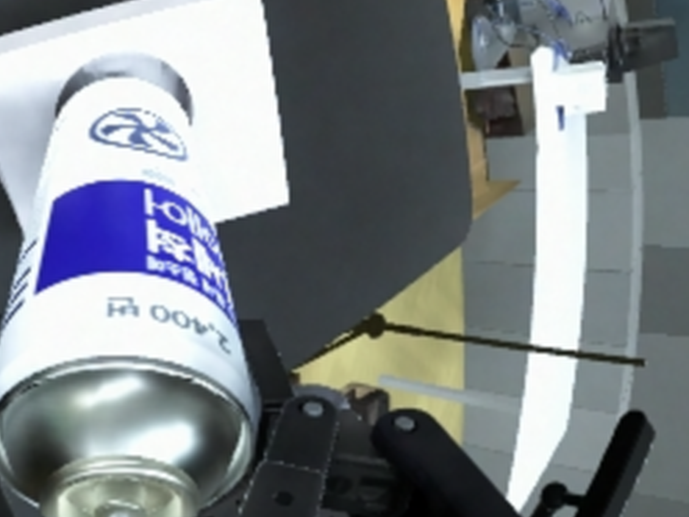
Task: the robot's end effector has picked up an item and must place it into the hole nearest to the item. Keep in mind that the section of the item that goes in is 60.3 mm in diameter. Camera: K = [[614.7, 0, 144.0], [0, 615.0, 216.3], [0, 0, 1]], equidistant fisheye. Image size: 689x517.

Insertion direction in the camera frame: [-0.13, -0.51, 0.85]
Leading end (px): [122, 139]
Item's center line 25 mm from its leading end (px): [122, 164]

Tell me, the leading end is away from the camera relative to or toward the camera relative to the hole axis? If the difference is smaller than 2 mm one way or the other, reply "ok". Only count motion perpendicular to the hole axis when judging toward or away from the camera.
Away

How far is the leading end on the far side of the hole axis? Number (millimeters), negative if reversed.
8

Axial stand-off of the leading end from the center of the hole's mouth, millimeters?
Unclear at this size: probably 0 to 17 mm. A closer look would settle it.
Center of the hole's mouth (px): [124, 117]

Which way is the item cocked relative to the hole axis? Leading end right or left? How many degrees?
6 degrees right

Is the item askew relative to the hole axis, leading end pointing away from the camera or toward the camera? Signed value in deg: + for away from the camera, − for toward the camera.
2

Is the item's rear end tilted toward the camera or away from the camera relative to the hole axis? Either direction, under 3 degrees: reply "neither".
neither
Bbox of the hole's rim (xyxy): [54, 50, 193, 179]
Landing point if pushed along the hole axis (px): [121, 135]
